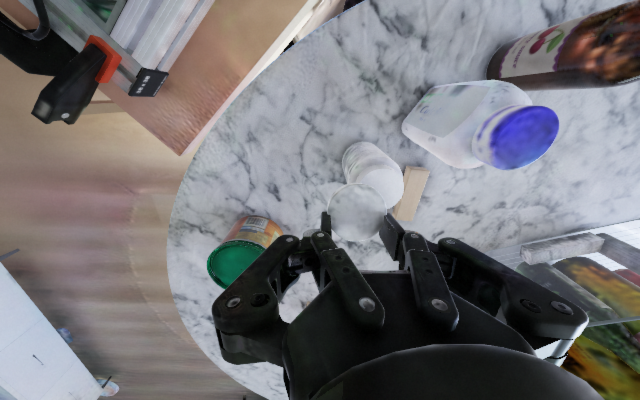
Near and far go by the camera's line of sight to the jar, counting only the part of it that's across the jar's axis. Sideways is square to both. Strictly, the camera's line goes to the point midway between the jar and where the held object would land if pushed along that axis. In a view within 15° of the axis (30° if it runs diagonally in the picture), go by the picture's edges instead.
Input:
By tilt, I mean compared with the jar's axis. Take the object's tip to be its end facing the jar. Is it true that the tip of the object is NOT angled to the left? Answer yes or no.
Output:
no
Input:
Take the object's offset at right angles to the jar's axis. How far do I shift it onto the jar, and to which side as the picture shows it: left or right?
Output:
27 mm to the right
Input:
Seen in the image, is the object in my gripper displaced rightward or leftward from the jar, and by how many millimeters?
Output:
Leftward, 27 mm
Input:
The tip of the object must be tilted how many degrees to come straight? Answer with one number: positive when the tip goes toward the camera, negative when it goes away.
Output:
+16°
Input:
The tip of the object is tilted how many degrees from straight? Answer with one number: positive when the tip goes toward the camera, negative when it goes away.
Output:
-16°
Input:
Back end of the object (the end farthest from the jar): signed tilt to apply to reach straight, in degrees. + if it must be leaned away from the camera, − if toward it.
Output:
16°
